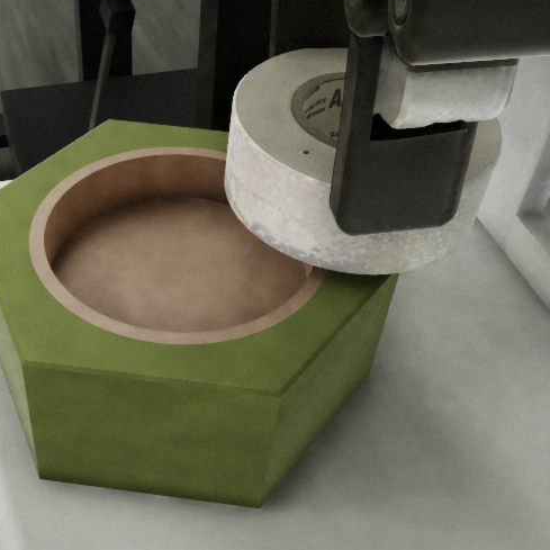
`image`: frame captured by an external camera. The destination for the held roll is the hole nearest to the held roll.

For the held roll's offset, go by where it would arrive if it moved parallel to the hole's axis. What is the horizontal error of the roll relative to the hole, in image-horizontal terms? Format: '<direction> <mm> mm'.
right 34.3 mm
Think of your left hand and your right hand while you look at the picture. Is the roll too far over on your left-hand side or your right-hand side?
It's too far over on the right-hand side.
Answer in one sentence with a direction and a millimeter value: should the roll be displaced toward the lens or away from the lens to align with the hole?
It should be displaced 17.1 mm toward the lens.
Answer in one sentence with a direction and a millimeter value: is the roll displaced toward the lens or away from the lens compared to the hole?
It is displaced 17.1 mm away from the lens.
